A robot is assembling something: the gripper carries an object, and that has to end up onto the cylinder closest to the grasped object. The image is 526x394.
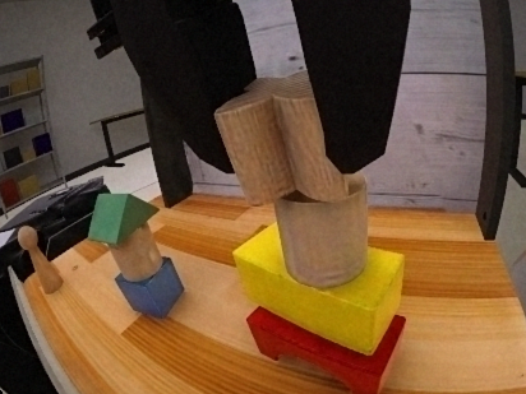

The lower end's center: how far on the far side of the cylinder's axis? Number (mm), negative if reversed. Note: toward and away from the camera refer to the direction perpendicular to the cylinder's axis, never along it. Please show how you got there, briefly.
Lower end at x=299, y=173, cylinder at x=318, y=181
Gap along the axis ≈ 5.3 mm
Pushed straight on, it lands at x=301, y=191
Its miss has a component of 7.7 px nearer to the camera
Scale that way ≈ 1.32 px/mm
Offset = 7.7 / 1.32 = 5.8 mm
=> -5.8

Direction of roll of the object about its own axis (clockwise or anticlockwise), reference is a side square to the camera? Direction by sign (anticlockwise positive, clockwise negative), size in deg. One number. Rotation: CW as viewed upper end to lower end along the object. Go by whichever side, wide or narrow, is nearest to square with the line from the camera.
-12

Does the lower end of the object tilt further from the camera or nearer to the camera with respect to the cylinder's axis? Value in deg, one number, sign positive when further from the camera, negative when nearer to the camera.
+15

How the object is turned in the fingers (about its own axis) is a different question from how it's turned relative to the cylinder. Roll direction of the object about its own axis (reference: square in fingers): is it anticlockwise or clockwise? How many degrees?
anticlockwise, 10°

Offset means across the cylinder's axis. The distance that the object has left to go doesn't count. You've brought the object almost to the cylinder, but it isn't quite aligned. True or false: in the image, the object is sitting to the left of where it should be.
True

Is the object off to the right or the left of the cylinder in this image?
The left

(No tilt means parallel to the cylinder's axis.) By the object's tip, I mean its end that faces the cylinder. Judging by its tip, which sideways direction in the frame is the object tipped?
Right
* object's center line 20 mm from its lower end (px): x=283, y=104
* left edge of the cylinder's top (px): x=270, y=186
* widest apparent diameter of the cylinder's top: 96 px
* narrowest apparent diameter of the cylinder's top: 36 px
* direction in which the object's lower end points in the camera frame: [0.17, 0.81, 0.57]
